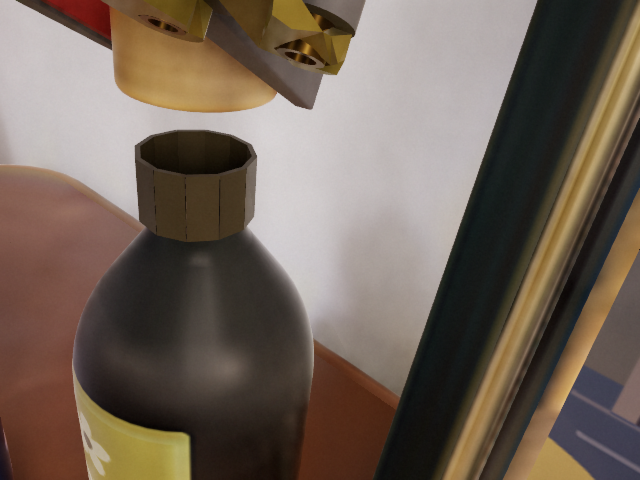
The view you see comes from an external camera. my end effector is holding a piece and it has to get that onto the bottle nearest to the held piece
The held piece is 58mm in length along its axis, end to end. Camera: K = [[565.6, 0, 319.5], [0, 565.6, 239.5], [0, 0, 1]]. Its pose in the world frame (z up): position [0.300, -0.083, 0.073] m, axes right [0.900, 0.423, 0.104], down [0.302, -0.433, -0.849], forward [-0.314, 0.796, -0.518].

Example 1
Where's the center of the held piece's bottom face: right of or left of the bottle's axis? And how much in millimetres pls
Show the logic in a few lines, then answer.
Bottom at (198, 87), bottle at (196, 151)
Gap along the axis ≈ 18.8 mm
Pushed straight on, it lands at (199, 161)
Its miss has a component of 2.9 px right
Scale that way ≈ 3.96 px/mm
Offset = 2.9 / 3.96 = 0.7 mm
So: right, 0.7 mm

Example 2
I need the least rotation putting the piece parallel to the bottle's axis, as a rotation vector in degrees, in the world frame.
[1, -1, 0]

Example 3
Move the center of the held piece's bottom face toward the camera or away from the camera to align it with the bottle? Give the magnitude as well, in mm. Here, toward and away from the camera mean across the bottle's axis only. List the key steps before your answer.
Bottom at (198, 87), bottle at (196, 151)
Gap along the axis ≈ 18.8 mm
Pushed straight on, it lands at (199, 161)
Its miss has a component of 10.1 px toward the camera
Scale that way ≈ 1.57 px/mm
Offset = 10.1 / 1.57 = 6.4 mm
So: away, 6.4 mm

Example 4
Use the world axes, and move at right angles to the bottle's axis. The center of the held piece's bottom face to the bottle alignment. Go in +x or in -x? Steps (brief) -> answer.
Move right ≈ -0.7 mm, along [0.81, 0.58, 0.00]
Move away from the camera ≈ 6.4 mm, along [-0.58, 0.81, 0.00]
x: -0.7 × 0.81 + 6.4 × -0.58 = -4.3 mm
So: -x

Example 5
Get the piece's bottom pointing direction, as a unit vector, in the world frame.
[-0.01, -0.01, -1.00]

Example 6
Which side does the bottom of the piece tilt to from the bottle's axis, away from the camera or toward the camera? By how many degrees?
0°

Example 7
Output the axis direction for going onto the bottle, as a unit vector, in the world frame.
[0.00, 0.00, -1.00]
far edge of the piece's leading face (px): (198, 66)
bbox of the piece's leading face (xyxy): [115, 65, 277, 115]
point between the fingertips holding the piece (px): (229, 37)
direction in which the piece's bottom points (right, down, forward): [-0.12, 0.85, 0.51]
